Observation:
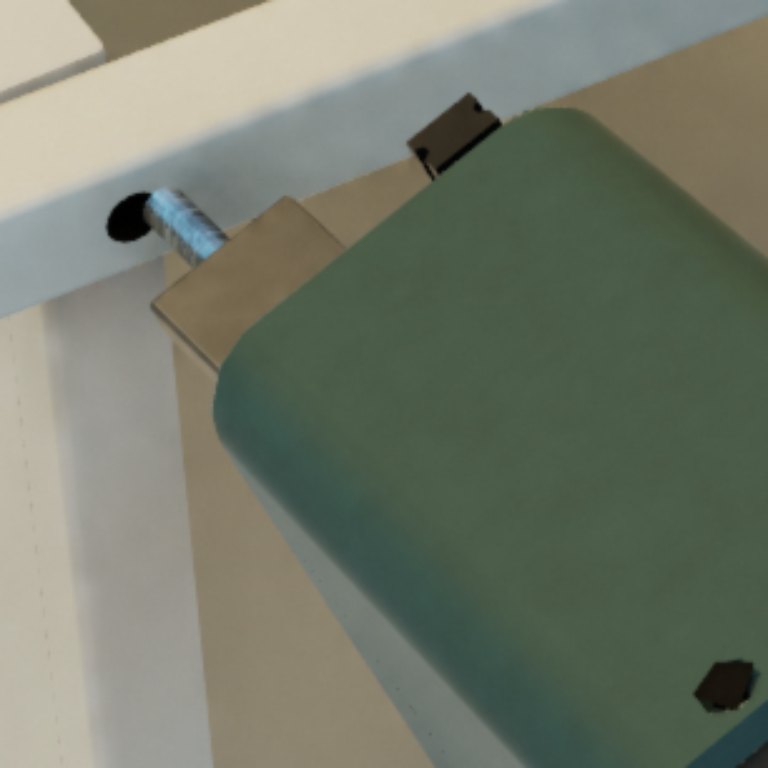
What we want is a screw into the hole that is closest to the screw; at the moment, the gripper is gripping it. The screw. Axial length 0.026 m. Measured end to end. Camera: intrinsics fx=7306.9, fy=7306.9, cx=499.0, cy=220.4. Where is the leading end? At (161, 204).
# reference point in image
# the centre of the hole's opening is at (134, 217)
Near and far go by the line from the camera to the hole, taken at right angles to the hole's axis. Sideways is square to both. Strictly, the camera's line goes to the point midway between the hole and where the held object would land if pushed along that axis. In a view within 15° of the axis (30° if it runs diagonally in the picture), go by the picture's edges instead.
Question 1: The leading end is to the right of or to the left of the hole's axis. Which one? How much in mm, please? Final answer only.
Right, 3.0 mm
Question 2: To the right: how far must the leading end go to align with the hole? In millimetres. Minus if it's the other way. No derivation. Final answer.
-3.0
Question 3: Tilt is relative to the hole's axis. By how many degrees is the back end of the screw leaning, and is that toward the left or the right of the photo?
5°, toward the right.
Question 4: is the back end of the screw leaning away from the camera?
no
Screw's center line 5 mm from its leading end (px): (184, 227)
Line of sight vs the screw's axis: 42°
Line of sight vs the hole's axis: 48°
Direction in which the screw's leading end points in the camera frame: [-0.51, -0.47, 0.72]
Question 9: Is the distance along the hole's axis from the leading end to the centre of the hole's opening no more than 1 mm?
Yes
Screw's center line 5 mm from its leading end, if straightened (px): (184, 233)
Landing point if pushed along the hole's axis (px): (158, 201)
